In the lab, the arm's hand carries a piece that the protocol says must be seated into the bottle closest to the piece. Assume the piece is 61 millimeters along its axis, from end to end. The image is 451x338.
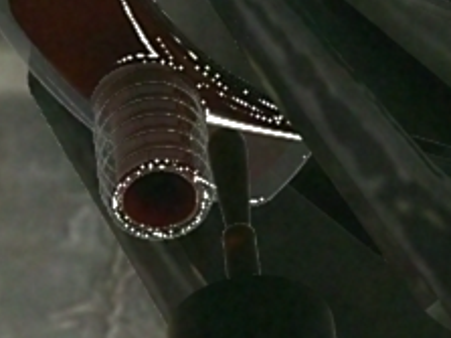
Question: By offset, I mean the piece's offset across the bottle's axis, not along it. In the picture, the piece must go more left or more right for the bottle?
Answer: More left
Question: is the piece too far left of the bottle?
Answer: no
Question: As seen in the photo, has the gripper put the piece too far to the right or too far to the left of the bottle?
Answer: It has put it too far to the right.
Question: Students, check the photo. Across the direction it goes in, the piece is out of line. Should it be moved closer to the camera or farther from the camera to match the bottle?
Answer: Farther
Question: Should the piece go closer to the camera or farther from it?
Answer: Farther
